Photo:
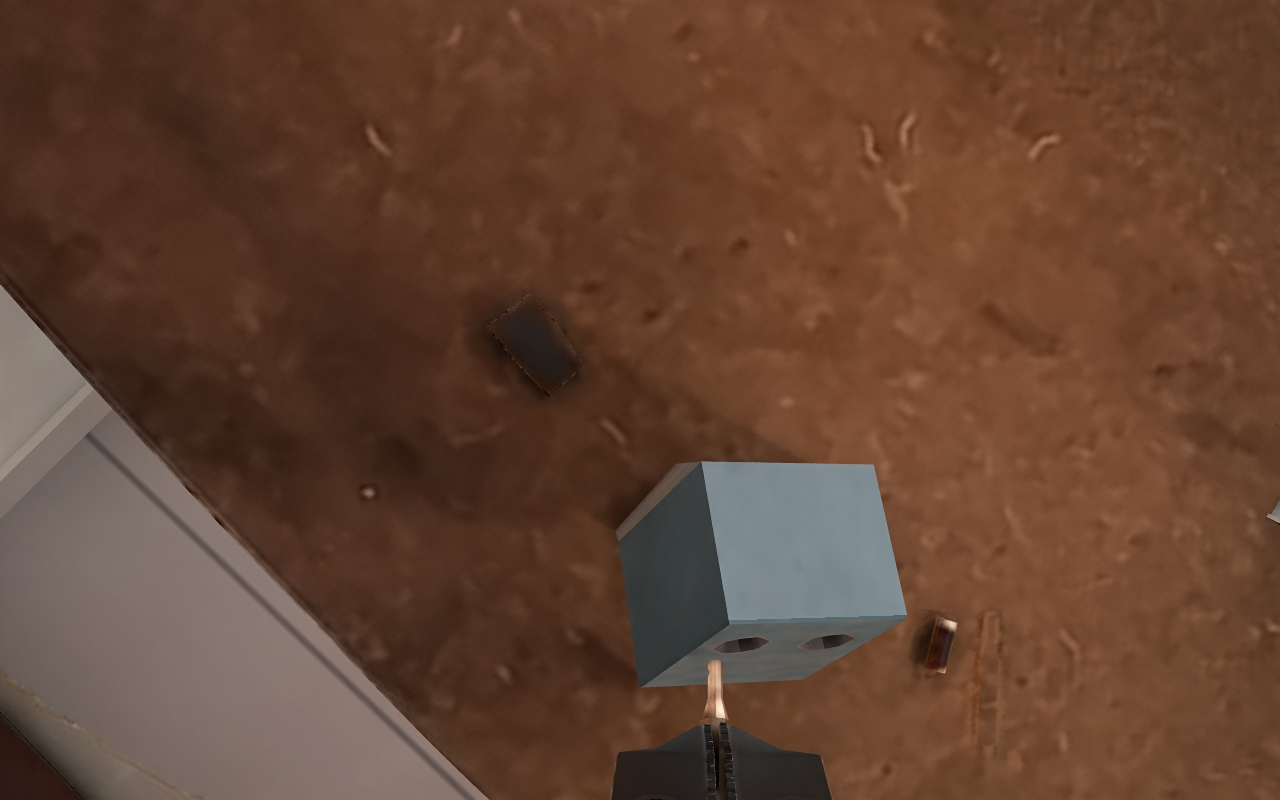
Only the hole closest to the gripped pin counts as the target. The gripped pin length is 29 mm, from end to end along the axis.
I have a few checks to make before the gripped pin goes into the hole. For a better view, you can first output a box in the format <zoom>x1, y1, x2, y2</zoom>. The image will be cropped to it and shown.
<zoom>630, 600, 800, 770</zoom>
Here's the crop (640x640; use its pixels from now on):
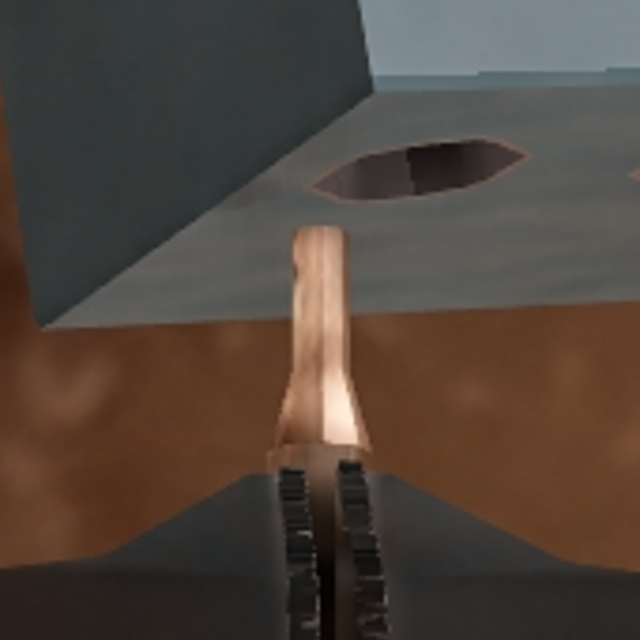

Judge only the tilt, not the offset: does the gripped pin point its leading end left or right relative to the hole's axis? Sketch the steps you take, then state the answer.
Leading end at (320, 232)
10 mm back along its center line: (320, 465)
If it were straight, that would be at (359, 462)
The difference has a component of 38.7 px left
At about 23.62 px/mm, that's 38.7 / 23.62 = 1.6 mm
Its tail end leans asin(1.6 / 10) = 9° that way, so its leading end points right
Answer: right

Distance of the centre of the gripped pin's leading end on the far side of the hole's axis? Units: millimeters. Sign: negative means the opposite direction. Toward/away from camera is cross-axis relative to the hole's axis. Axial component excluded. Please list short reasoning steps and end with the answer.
Leading end at (320, 232), hole at (418, 171)
Gap along the axis ≈ 2.7 mm
Pushed straight in, it lands at (310, 171)
Its miss has a component of 16.8 px closer to the camera
Scale that way ≈ 5.62 px/mm
Offset = 16.8 / 5.62 = 3.0 mm
Answer: -3.0

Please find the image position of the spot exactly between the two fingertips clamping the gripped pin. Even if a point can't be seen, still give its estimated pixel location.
(317, 519)
